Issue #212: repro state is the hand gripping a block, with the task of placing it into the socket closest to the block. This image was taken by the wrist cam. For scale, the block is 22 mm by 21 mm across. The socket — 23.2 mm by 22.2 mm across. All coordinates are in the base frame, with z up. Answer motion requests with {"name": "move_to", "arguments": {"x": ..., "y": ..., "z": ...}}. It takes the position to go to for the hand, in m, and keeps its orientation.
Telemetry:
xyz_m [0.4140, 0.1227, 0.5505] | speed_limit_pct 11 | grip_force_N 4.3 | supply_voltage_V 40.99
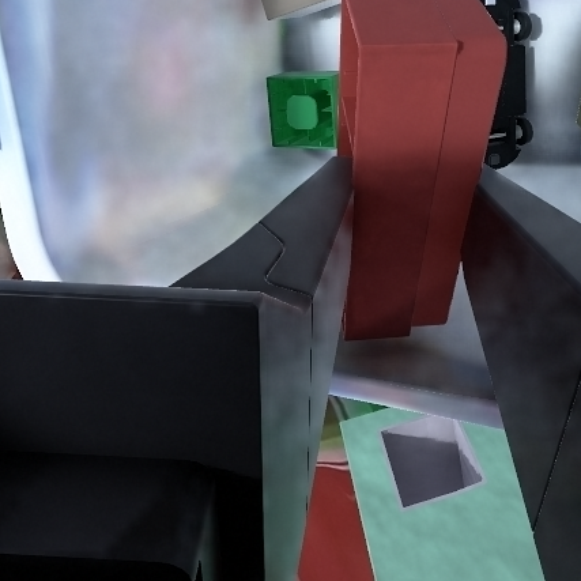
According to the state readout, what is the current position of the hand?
[0.4140, 0.1227, 0.5505]

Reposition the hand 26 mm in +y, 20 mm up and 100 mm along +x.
{"name": "move_to", "arguments": {"x": 0.5140, "y": 0.1487, "z": 0.5705}}
